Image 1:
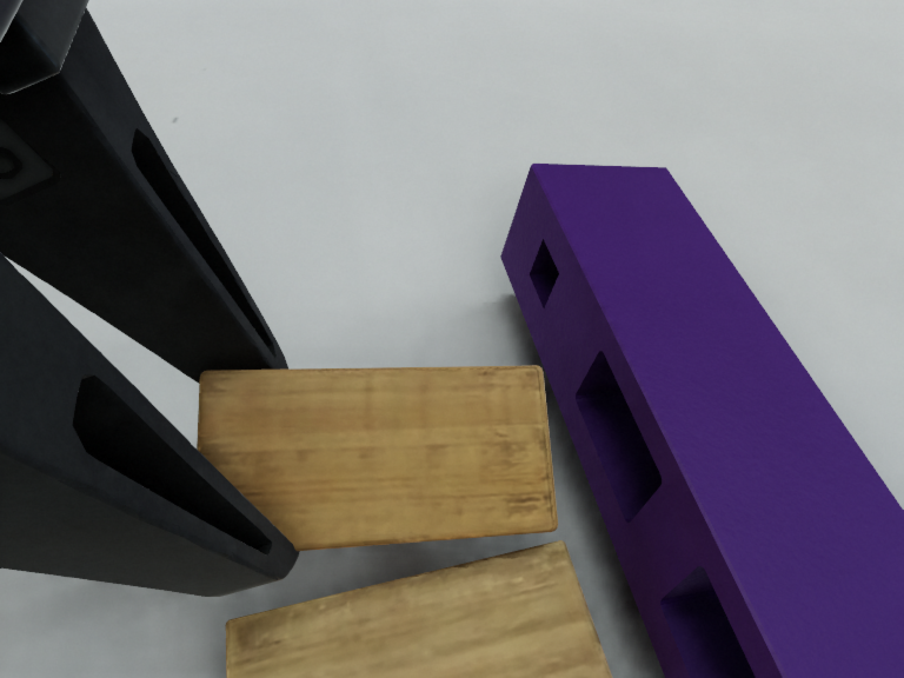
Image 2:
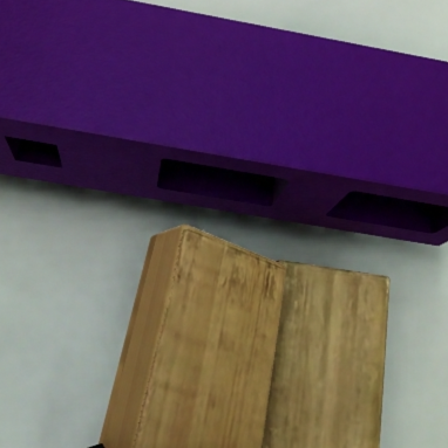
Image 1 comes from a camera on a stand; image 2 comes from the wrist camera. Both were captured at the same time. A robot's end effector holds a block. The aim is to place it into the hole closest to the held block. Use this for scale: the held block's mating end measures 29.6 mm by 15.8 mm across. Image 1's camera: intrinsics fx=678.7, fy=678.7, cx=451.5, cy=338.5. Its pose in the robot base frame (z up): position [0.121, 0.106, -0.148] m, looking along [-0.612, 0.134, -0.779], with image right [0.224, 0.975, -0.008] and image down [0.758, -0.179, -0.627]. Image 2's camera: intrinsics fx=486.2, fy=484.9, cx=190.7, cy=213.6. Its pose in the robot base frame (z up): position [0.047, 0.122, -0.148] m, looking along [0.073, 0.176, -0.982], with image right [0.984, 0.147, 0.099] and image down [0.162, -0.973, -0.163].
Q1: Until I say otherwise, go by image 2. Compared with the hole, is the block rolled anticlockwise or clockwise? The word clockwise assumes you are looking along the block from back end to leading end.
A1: clockwise

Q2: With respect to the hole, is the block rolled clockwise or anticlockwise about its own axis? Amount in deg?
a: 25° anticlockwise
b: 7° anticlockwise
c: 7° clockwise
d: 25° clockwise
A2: d

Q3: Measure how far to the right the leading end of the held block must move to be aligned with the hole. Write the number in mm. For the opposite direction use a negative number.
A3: -2

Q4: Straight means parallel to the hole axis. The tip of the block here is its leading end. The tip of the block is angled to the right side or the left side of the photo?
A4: It is angled to the right side.

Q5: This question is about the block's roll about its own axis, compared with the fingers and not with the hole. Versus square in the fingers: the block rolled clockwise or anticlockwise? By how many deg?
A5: 25° clockwise

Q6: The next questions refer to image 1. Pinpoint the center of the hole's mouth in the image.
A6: [613, 434]

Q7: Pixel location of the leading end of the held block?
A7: [537, 450]

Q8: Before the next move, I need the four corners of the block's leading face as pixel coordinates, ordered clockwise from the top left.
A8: [518, 381], [544, 363], [561, 532], [531, 531]

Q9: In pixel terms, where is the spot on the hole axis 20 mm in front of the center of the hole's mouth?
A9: [519, 443]

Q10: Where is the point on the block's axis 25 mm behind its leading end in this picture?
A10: [405, 455]

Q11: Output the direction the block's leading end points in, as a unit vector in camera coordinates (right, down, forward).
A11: [0.97, 0.00, 0.22]

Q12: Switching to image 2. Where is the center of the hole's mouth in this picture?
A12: [220, 184]

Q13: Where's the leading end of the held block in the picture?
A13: [219, 249]

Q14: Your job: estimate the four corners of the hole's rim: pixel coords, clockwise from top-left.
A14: [161, 157], [290, 180], [270, 206], [156, 187]

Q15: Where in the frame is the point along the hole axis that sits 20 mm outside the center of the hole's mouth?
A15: [211, 262]

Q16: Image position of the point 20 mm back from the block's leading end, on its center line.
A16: [202, 335]

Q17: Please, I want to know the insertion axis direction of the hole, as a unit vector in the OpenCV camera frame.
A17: [0.12, -0.92, 0.37]

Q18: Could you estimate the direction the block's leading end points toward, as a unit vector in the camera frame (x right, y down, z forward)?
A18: [0.20, -0.91, 0.35]

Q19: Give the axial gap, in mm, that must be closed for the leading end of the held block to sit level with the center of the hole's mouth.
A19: 17 mm

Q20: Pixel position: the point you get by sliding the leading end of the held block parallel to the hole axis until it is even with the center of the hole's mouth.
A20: [226, 185]

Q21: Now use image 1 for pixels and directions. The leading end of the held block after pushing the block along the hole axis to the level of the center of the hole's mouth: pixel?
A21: [616, 442]
